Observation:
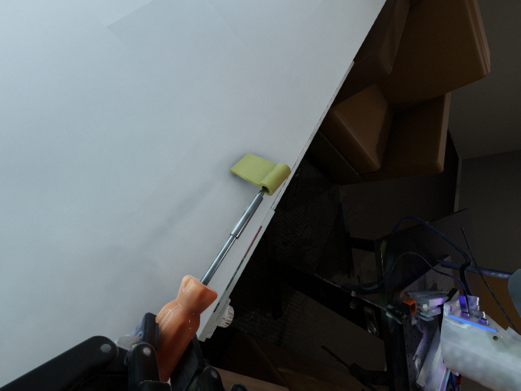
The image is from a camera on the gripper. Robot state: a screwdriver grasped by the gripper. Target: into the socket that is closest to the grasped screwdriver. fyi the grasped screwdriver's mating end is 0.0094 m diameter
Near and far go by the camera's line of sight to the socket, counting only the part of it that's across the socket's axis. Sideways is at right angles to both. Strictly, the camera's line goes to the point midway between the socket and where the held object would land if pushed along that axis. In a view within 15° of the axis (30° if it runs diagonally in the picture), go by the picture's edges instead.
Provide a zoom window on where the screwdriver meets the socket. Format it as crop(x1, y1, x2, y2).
crop(210, 140, 310, 240)
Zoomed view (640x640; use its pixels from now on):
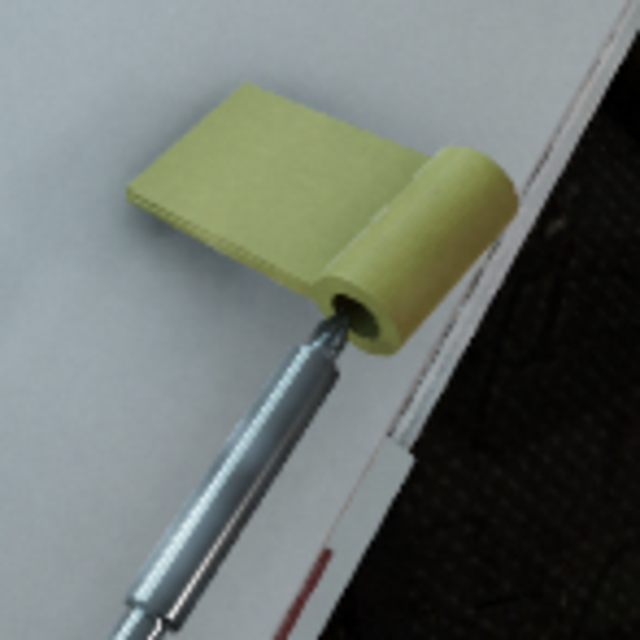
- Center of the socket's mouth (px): (355, 317)
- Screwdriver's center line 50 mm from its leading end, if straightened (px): (141, 534)
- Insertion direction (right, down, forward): [0.61, -0.67, 0.42]
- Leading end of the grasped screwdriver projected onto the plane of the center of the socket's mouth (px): (348, 310)
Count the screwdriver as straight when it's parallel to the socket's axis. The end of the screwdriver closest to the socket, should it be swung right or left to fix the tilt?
It should be swung right.
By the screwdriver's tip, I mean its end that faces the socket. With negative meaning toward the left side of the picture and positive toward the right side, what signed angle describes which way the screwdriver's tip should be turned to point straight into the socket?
+8°
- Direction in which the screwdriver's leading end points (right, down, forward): [0.48, -0.75, 0.45]
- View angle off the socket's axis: 63°
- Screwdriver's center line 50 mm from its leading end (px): (183, 563)
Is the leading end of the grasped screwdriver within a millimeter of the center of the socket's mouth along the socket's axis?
Yes
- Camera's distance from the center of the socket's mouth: 18.0 cm
